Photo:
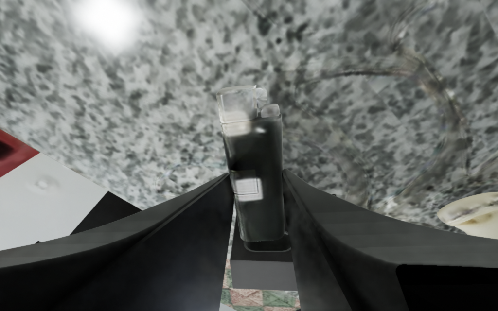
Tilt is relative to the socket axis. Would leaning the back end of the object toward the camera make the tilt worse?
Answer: No
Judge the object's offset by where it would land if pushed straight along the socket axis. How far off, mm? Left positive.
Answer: 3.6 mm
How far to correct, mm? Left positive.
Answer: -3.6 mm
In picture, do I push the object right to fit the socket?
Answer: Yes
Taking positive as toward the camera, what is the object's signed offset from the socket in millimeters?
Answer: -2.0 mm
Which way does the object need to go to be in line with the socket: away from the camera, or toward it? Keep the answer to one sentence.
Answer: It needs to go toward the camera.
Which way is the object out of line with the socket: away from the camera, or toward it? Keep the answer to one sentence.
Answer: It is out of line away from the camera.
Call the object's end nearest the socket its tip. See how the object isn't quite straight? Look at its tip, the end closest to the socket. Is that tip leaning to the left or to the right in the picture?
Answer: Right
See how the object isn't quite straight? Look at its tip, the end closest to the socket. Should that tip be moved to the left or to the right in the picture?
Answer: Left
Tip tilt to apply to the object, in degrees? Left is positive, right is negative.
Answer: +5°
